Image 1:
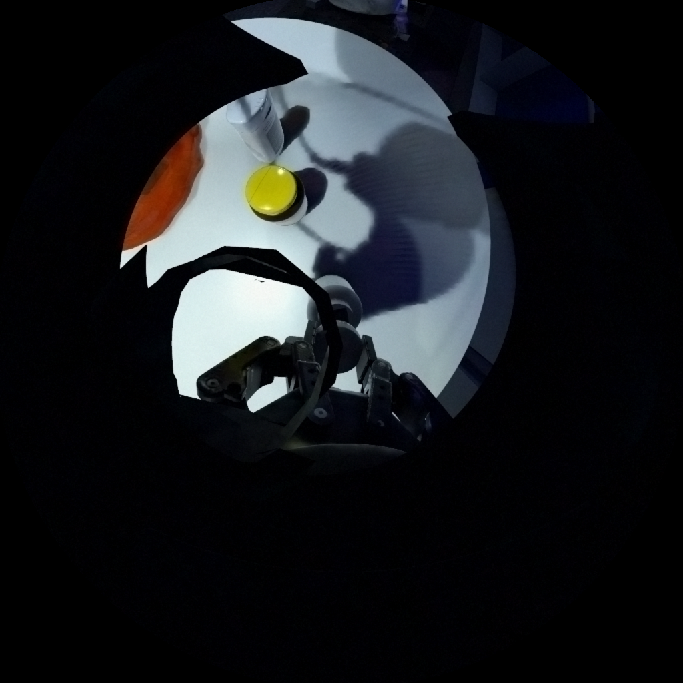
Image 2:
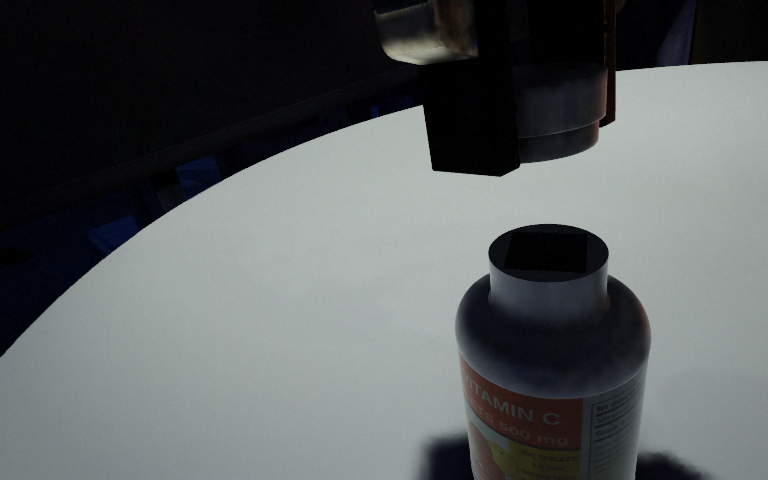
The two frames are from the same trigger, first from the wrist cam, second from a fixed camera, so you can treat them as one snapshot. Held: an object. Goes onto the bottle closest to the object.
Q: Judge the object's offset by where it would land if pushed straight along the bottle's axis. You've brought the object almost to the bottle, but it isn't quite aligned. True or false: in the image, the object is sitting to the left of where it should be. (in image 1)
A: True

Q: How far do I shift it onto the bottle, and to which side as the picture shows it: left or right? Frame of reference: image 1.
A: 4 mm to the right

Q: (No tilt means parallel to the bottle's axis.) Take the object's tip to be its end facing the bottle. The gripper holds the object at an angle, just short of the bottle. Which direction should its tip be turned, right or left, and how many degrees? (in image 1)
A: Left, 3 degrees

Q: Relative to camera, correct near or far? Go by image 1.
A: Near
